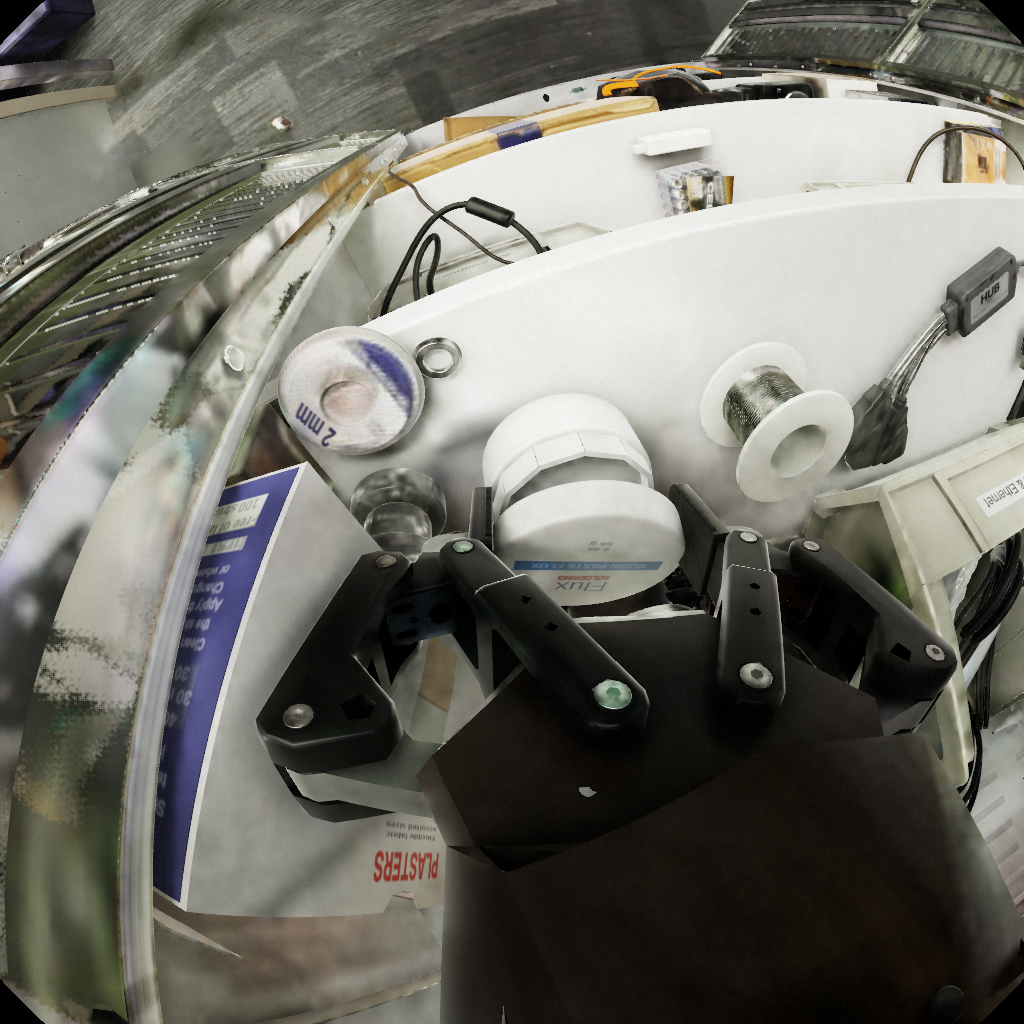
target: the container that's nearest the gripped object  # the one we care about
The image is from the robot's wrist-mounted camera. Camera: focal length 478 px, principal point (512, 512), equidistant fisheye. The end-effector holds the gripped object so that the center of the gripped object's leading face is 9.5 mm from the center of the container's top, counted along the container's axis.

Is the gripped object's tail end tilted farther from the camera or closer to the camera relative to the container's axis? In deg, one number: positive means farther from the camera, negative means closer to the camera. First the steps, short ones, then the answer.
If it were straight, the gripped object would be seen about 53° from end-on
It's seen about 60° from end-on
Its tail end leans 60 - 53 = 7° farther from the camera, so its leading end points closer to the camera
Answer: 7
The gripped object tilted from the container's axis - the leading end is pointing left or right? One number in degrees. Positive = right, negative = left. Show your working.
Leading end at (584, 535)
10 mm back along its center line: (588, 562)
If it were straight, that would be at (592, 559)
The difference has a component of 4.9 px left
At about 3.1 px/mm, that's 4.9 / 3.1 = 1.6 mm
Its tail end leans asin(1.6 / 10) = 9° that way, so its leading end points right
Answer: 9
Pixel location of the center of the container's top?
(578, 514)
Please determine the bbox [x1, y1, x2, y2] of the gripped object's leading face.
[489, 477, 678, 576]
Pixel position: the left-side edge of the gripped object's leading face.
(493, 551)
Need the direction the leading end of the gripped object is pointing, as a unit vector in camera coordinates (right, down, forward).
[-0.04, -0.84, 0.55]
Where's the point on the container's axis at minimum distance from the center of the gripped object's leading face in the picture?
(585, 535)
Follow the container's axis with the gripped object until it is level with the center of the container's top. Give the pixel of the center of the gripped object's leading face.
(578, 514)
